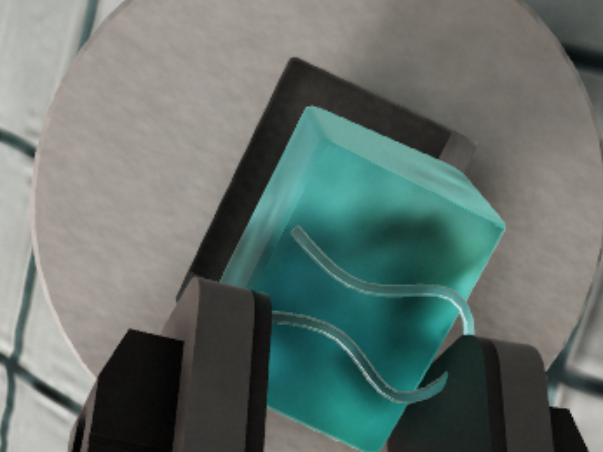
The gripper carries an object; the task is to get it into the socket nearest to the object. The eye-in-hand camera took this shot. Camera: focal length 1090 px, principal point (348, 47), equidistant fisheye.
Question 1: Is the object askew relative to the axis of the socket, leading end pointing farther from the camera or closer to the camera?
closer
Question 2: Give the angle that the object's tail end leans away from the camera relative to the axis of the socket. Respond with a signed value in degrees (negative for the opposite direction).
+6
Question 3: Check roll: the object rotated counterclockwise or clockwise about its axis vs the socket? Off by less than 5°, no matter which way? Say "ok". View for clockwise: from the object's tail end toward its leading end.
ok
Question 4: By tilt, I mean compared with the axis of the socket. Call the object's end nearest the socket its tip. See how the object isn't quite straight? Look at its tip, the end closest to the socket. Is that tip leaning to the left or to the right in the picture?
Left
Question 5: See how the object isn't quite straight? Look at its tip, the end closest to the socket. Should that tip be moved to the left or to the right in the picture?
Right
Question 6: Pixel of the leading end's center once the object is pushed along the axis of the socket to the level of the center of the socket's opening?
(327, 239)
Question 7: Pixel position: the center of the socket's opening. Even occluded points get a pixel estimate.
(325, 224)
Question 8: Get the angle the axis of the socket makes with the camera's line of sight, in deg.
17°
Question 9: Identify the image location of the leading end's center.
(328, 243)
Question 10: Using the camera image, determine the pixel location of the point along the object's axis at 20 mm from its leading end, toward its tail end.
(361, 323)
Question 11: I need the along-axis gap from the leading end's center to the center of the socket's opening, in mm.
1.8 mm
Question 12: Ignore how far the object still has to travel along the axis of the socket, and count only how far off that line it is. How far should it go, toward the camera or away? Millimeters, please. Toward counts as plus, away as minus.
+1.8 mm
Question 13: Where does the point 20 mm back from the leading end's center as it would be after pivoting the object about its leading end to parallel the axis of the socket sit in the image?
(346, 306)
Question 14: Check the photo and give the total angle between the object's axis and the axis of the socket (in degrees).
7°
